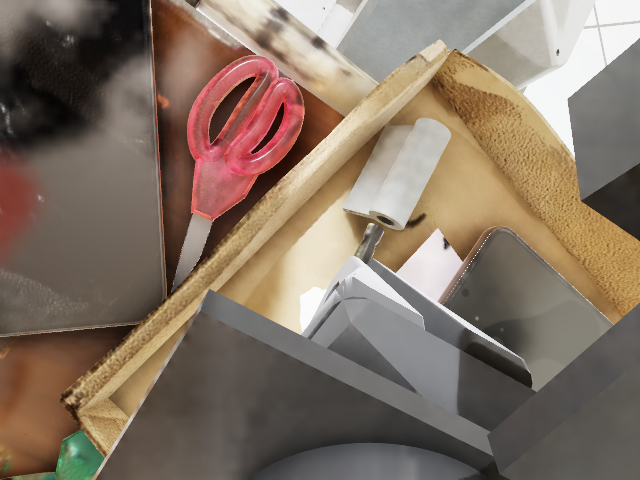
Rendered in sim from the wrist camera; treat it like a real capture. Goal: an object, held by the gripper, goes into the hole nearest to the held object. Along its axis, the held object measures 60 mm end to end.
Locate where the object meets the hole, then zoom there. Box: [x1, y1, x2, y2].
[320, 190, 420, 290]
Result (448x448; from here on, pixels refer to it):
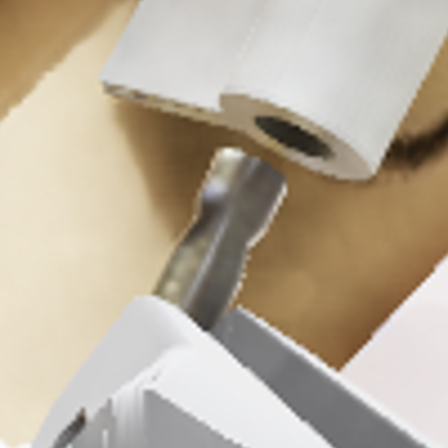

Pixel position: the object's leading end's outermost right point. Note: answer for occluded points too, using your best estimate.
[291, 178]

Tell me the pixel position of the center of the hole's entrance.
[294, 137]

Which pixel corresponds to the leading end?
[256, 161]

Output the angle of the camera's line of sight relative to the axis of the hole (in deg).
75°

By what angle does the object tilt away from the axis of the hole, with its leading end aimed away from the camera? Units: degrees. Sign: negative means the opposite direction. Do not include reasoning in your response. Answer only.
1

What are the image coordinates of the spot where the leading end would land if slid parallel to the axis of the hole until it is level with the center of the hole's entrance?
[271, 132]

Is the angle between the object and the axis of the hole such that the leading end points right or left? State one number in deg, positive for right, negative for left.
-1
